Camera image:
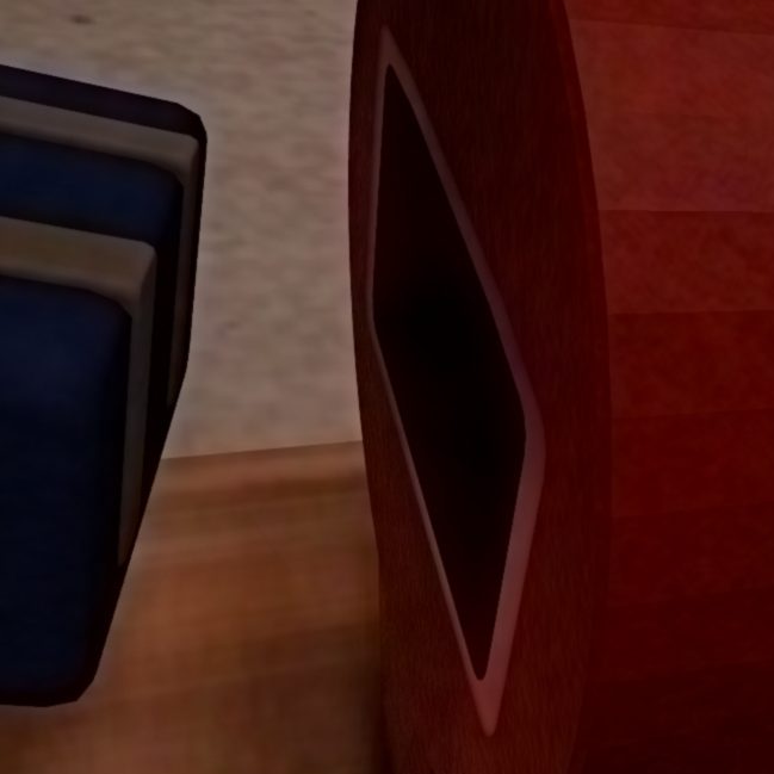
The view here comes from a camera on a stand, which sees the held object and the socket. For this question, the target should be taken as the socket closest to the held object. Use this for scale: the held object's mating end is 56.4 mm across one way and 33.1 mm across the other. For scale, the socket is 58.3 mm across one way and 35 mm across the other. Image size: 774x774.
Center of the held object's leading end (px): x=163, y=368
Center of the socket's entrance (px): x=431, y=352
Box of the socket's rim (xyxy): [370, 43, 531, 699]
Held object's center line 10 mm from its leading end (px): x=36, y=349
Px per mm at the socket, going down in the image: 10.3
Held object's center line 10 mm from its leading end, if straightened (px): x=34, y=374
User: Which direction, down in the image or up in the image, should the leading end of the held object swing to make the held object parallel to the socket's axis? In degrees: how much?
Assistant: Up, 12°
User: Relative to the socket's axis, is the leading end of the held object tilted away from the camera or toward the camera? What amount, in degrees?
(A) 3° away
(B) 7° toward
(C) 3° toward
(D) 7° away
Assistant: B
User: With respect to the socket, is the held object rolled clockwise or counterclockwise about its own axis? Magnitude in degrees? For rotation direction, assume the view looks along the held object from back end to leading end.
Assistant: Counterclockwise, 9°
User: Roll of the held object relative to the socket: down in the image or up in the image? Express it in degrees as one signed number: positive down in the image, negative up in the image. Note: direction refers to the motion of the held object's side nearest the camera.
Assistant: -9
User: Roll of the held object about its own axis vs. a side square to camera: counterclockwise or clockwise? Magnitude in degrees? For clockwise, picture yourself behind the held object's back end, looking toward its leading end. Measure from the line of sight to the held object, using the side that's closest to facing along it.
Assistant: Clockwise, 31°
